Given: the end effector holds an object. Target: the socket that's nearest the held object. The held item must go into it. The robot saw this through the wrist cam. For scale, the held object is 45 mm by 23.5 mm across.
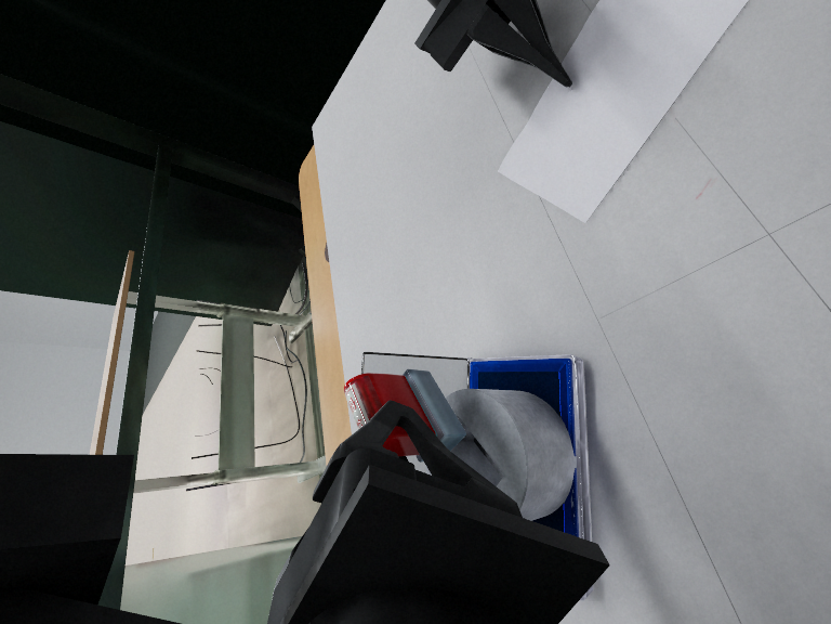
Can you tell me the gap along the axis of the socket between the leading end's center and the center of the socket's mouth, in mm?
24.8 mm
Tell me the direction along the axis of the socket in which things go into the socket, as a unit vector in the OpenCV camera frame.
[0.76, 0.15, 0.63]
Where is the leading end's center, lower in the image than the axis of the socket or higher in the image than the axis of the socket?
Higher
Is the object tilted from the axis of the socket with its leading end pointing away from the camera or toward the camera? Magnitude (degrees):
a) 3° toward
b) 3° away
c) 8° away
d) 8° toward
b
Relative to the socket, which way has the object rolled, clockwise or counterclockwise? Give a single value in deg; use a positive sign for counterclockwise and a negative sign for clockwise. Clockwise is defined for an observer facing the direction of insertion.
-8
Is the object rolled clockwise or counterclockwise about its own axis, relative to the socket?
Clockwise
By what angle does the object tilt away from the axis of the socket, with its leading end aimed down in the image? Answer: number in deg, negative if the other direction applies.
0
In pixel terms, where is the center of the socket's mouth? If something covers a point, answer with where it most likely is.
x=469, y=457
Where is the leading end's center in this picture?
x=435, y=413
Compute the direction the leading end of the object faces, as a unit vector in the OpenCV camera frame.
[0.73, 0.17, 0.66]
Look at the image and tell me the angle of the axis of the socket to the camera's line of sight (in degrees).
42°
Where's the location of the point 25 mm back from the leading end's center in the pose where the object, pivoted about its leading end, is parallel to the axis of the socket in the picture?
x=401, y=413
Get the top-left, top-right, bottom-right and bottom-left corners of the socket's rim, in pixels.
x=457, y=414, x=504, y=475, x=481, y=505, x=439, y=443
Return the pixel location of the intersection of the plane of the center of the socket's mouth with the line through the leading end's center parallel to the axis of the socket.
x=464, y=412
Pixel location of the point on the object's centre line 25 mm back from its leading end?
x=402, y=413
